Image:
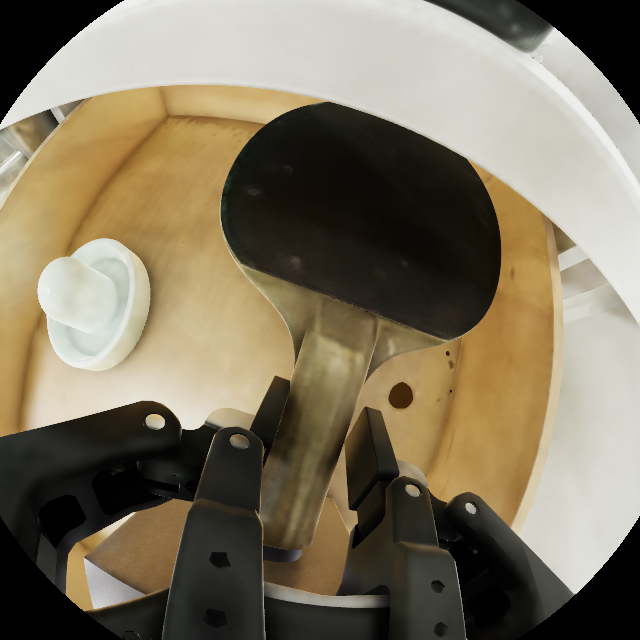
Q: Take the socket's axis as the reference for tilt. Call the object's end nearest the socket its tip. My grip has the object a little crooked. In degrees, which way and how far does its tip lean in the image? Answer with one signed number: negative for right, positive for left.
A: 2°
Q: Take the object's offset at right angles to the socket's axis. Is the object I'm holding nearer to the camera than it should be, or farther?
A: It's nearer than it should be.
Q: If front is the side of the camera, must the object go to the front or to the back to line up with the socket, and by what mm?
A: To the back, 2.4 mm.
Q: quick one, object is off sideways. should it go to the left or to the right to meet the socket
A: to the left
